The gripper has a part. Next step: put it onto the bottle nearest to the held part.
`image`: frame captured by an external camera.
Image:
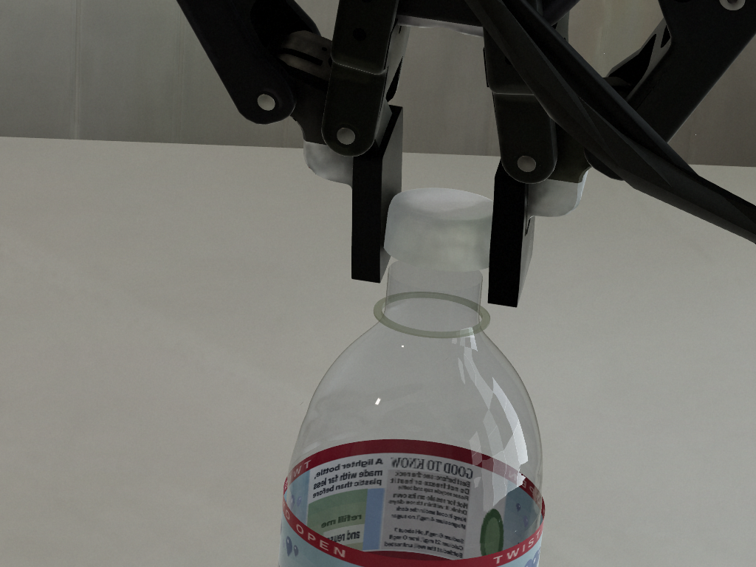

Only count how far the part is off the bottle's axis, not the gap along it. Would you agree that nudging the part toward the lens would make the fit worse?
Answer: No
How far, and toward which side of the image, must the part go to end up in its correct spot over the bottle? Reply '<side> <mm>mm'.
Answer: left 1mm
